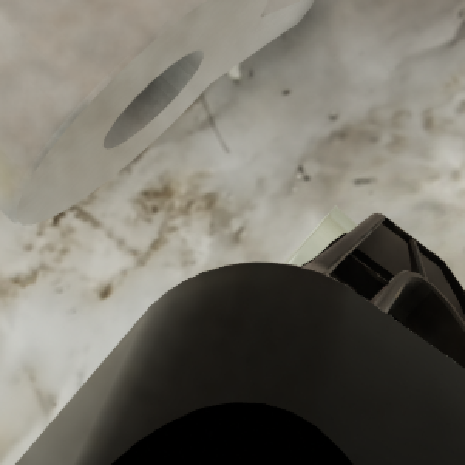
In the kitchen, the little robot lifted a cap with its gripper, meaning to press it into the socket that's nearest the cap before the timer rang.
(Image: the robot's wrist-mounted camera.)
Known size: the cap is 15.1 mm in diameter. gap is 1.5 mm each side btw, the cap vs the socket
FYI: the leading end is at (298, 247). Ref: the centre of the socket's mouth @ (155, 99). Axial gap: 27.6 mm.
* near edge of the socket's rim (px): (144, 88)
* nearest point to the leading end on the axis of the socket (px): (306, 239)
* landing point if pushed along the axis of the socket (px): (147, 107)

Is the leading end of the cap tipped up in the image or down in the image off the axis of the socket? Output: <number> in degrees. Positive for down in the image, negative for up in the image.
1.1
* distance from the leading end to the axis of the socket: 1.5 mm
